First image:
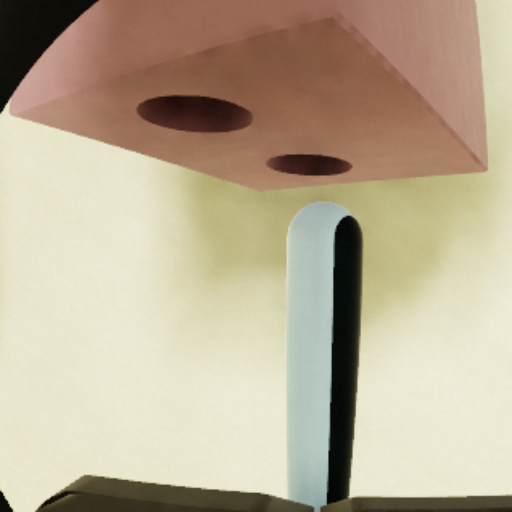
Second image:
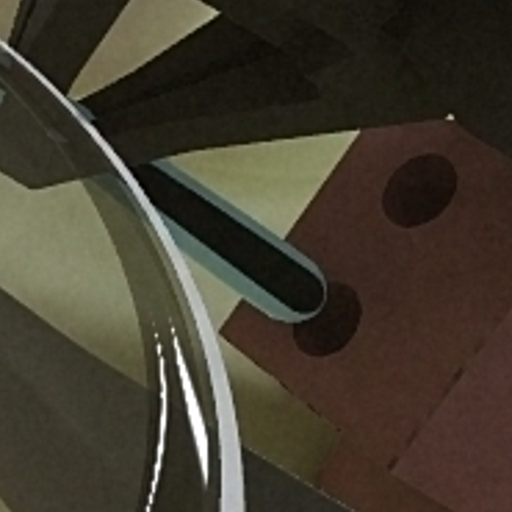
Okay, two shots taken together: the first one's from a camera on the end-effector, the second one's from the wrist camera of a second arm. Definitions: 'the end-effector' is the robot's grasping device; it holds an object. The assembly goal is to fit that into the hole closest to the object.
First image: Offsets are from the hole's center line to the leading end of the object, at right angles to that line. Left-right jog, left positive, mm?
3.2 mm

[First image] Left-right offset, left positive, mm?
-3.2 mm

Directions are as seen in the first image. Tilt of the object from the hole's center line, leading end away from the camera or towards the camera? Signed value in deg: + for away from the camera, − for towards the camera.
+5

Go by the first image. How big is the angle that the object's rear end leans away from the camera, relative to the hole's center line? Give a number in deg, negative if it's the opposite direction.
-5

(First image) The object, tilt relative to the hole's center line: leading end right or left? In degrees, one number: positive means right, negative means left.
+1

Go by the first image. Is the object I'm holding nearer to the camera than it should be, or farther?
It's nearer than it should be.

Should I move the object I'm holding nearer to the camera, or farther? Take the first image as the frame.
I should move it farther.
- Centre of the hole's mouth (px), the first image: [309, 165]
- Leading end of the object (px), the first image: [325, 202]
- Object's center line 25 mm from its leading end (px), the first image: [320, 338]
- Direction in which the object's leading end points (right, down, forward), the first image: [0.04, -0.99, 0.15]
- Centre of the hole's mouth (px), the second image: [325, 319]
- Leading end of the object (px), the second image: [312, 304]
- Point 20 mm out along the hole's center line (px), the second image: [246, 270]
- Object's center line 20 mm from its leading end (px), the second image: [236, 250]
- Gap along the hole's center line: 7.8 mm
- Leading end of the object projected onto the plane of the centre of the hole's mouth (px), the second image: [343, 323]
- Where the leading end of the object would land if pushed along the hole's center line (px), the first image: [326, 161]
